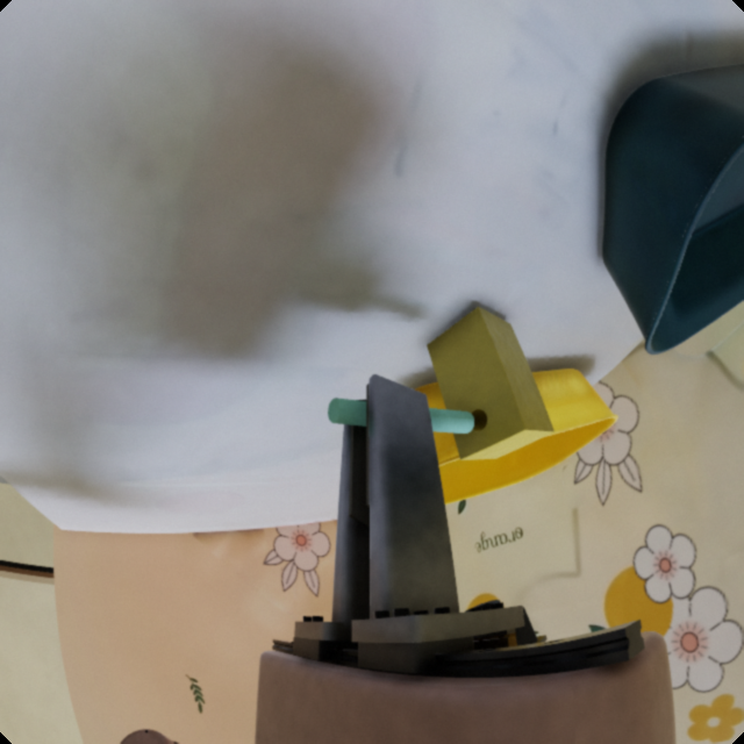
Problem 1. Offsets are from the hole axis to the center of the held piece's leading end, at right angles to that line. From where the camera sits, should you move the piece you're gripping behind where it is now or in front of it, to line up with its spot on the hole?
Behind

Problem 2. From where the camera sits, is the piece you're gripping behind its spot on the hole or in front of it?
In front

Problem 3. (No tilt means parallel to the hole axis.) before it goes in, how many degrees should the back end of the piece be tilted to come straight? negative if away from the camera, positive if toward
+4.0°

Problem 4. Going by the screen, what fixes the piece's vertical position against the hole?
Bring it higher
